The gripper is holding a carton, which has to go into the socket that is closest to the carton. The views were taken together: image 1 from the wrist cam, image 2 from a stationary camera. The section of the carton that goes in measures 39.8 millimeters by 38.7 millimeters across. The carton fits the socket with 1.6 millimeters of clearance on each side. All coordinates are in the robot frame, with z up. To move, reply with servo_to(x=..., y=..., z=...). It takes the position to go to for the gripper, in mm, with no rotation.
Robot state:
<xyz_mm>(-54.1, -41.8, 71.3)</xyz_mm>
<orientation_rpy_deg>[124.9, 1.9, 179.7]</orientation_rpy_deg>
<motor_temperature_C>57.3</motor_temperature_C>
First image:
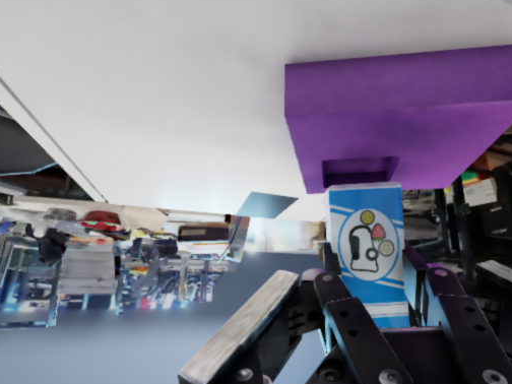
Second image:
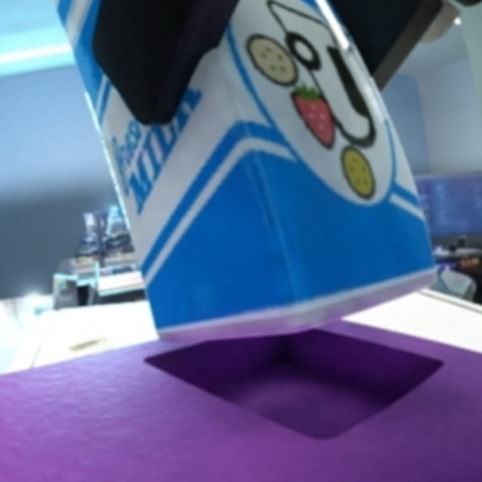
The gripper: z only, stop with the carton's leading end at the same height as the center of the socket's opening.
servo_to(x=-54.1, y=-41.8, z=63.5)
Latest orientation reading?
[124.9, 1.9, 179.7]
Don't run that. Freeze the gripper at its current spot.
servo_to(x=-54.1, y=-41.8, z=71.3)
